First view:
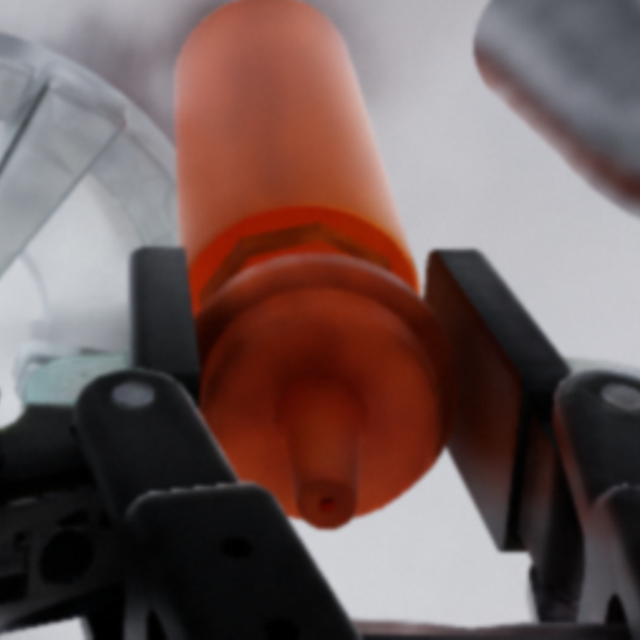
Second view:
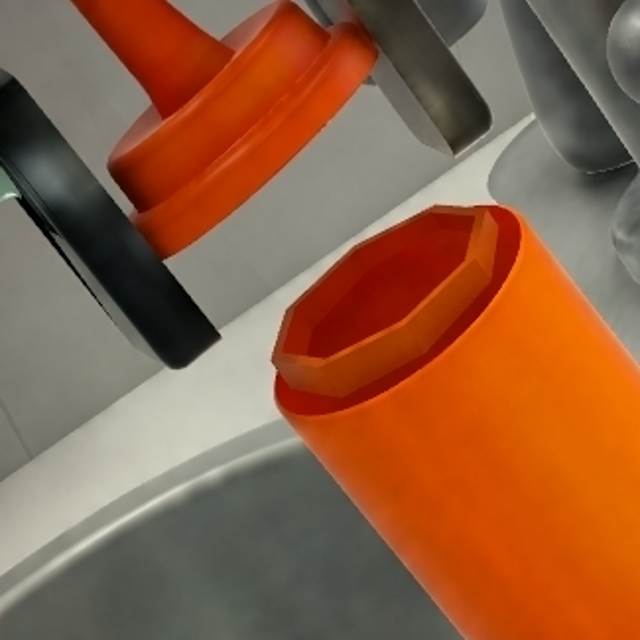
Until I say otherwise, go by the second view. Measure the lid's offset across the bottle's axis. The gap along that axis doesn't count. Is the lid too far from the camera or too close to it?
Too far from the camera, by 3.3 mm.
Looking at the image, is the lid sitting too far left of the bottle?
Yes
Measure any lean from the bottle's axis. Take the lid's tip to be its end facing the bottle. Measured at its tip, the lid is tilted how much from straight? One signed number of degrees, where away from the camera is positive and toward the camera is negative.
-11°
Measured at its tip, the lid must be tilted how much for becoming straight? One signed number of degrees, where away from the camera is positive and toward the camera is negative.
+11°
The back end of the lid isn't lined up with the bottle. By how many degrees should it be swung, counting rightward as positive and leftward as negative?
+6°
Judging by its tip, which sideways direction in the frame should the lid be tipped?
Left
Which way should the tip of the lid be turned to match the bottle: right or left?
Left
